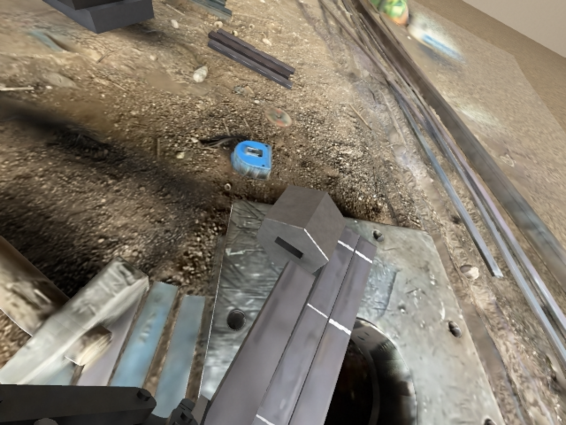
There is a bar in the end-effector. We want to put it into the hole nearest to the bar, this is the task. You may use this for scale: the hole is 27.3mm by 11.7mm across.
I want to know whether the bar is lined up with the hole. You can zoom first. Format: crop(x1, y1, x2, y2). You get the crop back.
crop(210, 190, 400, 380)
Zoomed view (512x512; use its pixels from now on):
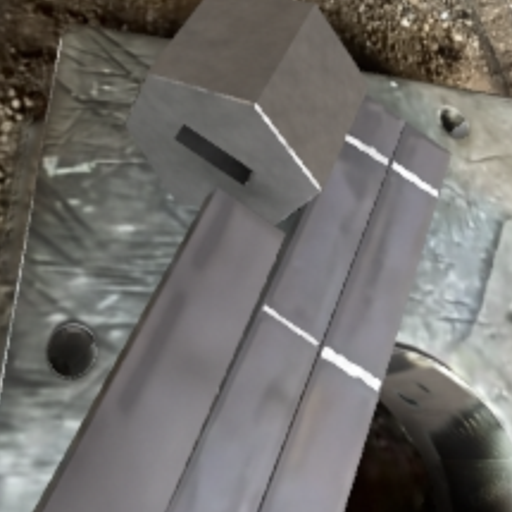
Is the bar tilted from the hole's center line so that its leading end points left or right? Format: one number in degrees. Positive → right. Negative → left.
-1
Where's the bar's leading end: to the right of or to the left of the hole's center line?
right
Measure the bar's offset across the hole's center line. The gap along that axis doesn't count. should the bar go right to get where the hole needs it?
no
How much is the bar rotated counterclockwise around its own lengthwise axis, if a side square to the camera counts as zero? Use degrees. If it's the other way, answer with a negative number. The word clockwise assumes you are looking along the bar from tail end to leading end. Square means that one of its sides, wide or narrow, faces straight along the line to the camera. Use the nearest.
-14
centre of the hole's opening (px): (214, 155)
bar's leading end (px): (246, 213)
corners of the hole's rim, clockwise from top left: (183, 123), (257, 173), (244, 186), (173, 138)
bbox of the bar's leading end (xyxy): [207, 185, 287, 240]
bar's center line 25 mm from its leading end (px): (209, 288)
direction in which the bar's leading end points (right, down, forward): [0.45, -0.67, 0.59]
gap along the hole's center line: 11.7 mm
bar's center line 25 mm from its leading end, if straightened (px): (207, 287)
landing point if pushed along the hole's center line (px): (262, 182)
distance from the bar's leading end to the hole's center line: 17.1 mm
